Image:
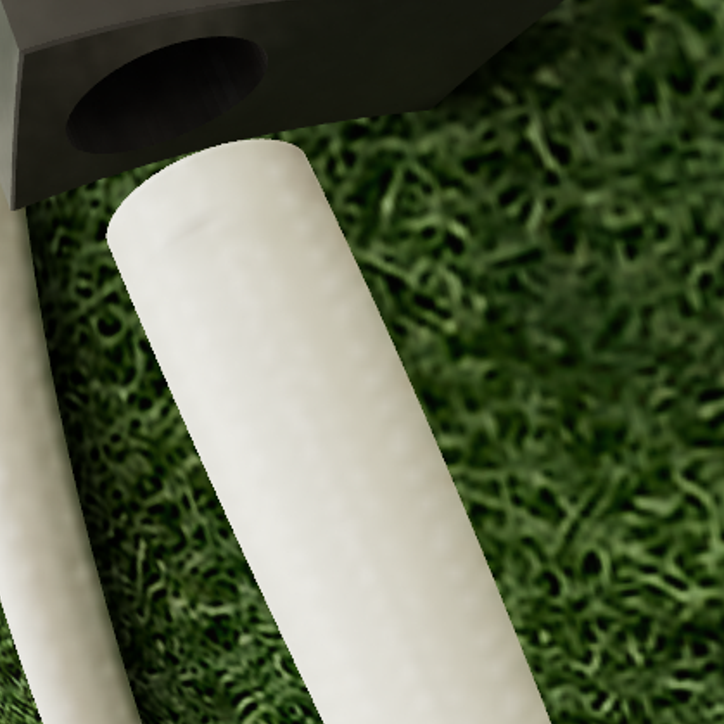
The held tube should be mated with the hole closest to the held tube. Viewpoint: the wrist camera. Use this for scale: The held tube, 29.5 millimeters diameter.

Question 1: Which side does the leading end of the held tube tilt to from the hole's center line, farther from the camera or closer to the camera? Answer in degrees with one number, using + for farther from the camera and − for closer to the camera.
6

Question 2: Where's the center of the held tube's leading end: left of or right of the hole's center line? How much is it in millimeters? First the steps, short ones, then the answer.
Leading end at (207, 199), hole at (167, 97)
Gap along the axis ≈ 19.9 mm
Pushed straight in, it lands at (163, 97)
Its miss has a component of 3.1 px left
Scale that way ≈ 7.16 px/mm
Offset = 3.1 / 7.16 = 0.4 mm
Final answer: left, 0.4 mm
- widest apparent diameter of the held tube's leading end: 216 px
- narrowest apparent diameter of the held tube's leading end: 88 px
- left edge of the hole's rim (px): (69, 143)
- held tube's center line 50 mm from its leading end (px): (340, 499)
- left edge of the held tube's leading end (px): (110, 246)
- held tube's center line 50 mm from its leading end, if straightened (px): (335, 502)
